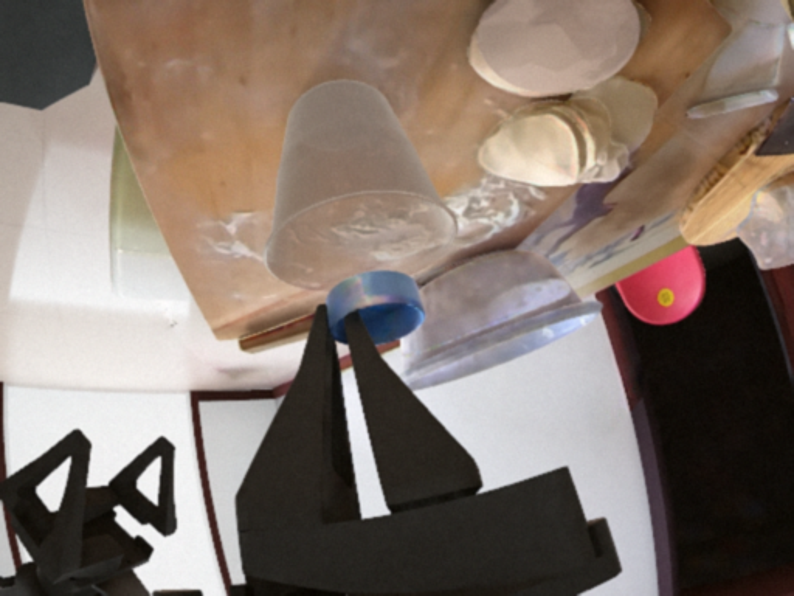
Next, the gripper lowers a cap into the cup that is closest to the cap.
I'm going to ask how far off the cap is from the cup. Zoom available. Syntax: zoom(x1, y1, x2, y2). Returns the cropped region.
zoom(240, 30, 630, 420)
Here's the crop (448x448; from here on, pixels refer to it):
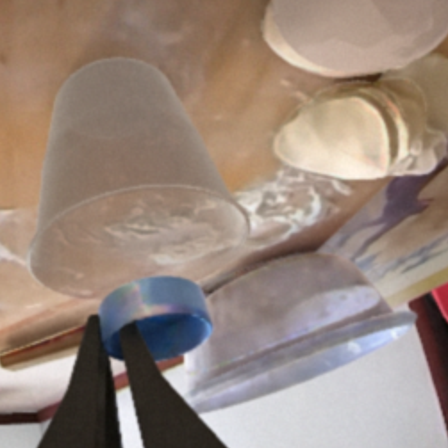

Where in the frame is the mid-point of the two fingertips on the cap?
(111, 323)

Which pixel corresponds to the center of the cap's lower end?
(151, 304)

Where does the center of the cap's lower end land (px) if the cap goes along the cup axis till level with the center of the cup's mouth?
(141, 254)

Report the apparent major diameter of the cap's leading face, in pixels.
108 px

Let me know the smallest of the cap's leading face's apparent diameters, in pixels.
53 px

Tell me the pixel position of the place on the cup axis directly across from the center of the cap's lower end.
(149, 305)

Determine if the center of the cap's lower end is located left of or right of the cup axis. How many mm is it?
right, 0.4 mm

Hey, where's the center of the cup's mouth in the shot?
(140, 254)

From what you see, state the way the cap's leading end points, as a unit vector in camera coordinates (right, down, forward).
[-0.20, -0.86, 0.47]

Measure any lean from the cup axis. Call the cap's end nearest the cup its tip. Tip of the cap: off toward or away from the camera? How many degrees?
Away, 9°

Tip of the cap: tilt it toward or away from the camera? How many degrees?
Toward, 9°

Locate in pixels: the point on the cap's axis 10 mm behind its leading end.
(156, 333)
